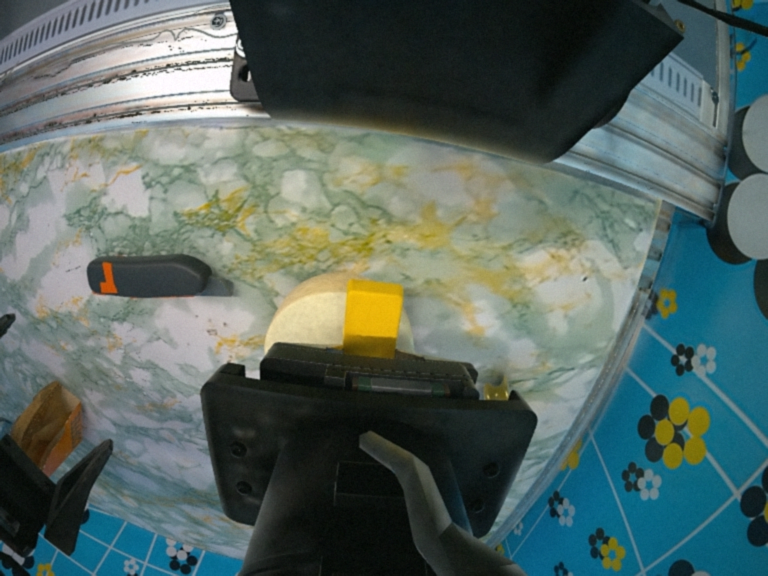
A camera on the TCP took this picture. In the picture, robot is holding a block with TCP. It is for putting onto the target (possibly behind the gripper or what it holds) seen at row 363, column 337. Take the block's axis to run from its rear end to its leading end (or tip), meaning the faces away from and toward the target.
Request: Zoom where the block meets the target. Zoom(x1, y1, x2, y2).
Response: zoom(190, 140, 520, 470)
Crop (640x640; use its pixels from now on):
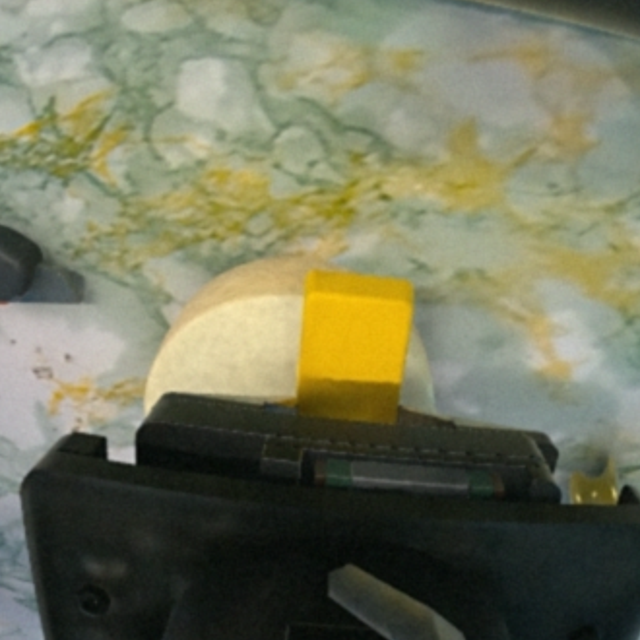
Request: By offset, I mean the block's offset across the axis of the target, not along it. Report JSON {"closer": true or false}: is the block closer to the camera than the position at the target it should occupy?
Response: {"closer": true}
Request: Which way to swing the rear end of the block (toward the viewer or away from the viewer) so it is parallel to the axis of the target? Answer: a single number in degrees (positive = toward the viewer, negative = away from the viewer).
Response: -3
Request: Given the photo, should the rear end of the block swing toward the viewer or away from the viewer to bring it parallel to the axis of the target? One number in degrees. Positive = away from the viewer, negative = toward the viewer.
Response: 3
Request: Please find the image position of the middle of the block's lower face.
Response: [343, 416]
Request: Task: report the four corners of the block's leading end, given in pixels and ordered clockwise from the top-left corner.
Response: [306, 267], [414, 279], [373, 532], [286, 525]
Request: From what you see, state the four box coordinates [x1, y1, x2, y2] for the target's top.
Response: [144, 297, 434, 536]
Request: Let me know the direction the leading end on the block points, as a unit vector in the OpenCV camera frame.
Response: [-0.03, -0.35, 0.94]
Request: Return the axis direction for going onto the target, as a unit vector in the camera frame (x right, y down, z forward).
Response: [-0.02, -0.40, 0.92]
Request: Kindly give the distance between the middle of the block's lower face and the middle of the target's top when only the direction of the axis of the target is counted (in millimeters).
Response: 14.6
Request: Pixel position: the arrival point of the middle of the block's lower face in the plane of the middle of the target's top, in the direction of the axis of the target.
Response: [344, 391]
